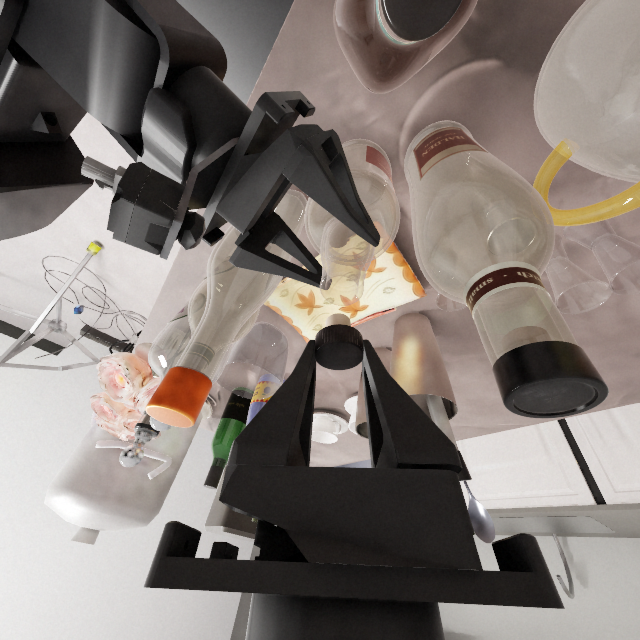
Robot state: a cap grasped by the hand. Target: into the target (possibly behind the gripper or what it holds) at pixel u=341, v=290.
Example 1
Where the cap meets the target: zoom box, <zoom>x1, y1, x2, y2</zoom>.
<zoom>270, 260, 420, 410</zoom>
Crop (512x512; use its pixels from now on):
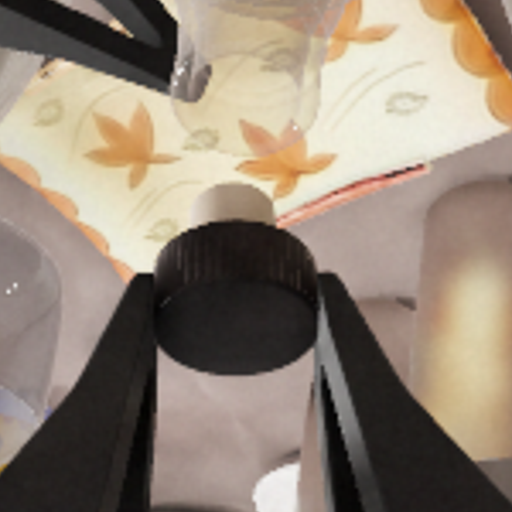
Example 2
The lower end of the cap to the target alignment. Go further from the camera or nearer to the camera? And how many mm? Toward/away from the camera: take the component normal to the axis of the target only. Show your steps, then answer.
Leading end at [232, 208], target at [243, 103]
Gap along the axis ≈ 26.4 mm
Pushed straight in, it lands at [245, 114]
Its miss has a component of 10.7 px further from the camera
Scale that way ≈ 3.83 px/mm
Offset = 10.7 / 3.83 = 2.8 mm
Answer: nearer, 2.8 mm
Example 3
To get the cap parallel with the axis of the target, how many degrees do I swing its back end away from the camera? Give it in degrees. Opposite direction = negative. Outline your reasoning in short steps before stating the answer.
Leading end at [232, 208]
20 mm back along its center line: [234, 296]
If it were straight, that would be at [220, 294]
The difference has a component of 0.7 px further from the camera
At about 3.72 px/mm, that's 0.7 / 3.72 = 0.2 mm
Its back end leans asin(0.2 / 20) = 1° that way, so its leading end points nearer to the camera
Answer: -1
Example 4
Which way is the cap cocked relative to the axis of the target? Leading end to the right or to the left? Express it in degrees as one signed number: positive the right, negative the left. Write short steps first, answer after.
Leading end at [232, 208]
20 mm back along its center line: [234, 296]
If it were straight, that would be at [220, 294]
The difference has a component of 14.2 px to the right
At about 5.98 px/mm, that's 14.2 / 5.98 = 2.4 mm
Its back end leans asin(2.4 / 20) = 7° that way, so its leading end points to the left
Answer: -7
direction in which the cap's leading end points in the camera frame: [0.03, -0.73, 0.68]
